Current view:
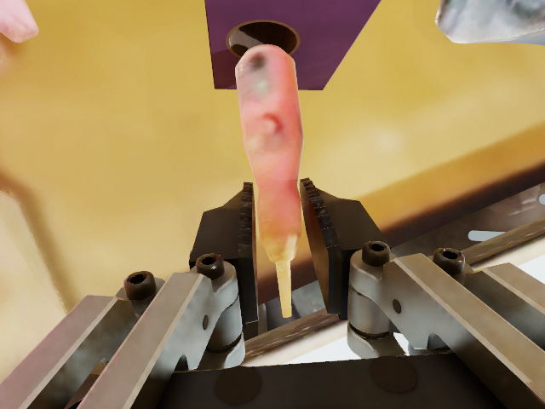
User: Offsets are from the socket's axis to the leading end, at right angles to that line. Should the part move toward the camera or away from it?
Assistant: toward

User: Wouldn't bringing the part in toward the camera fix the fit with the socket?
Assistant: Yes

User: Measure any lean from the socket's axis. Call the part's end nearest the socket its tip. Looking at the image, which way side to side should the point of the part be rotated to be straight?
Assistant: Right
